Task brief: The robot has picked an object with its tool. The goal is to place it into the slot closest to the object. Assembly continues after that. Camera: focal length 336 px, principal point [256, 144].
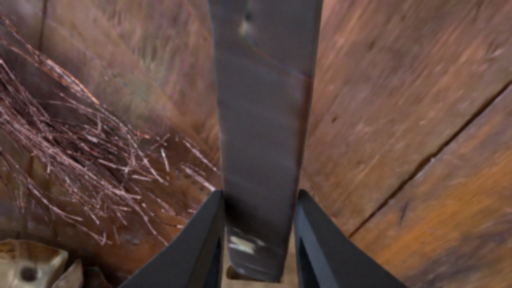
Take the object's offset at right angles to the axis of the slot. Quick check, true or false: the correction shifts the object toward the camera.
False

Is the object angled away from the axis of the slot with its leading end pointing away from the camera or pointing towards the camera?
Away

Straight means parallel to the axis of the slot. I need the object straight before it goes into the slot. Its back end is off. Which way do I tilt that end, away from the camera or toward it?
Away from the camera.

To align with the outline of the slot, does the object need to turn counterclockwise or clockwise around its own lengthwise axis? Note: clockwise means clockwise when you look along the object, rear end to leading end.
Counterclockwise

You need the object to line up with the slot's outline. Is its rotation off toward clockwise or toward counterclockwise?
It's off toward clockwise.

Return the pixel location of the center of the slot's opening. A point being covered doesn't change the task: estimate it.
[255, 273]

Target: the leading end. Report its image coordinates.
[254, 275]

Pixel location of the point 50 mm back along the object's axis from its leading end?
[256, 201]

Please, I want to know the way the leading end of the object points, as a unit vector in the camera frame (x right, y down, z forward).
[-0.01, 0.74, 0.67]

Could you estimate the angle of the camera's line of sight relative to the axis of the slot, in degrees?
32.8 deg

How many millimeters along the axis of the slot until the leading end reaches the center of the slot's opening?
18.7 mm

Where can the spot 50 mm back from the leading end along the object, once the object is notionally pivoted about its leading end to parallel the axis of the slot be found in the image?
[257, 189]
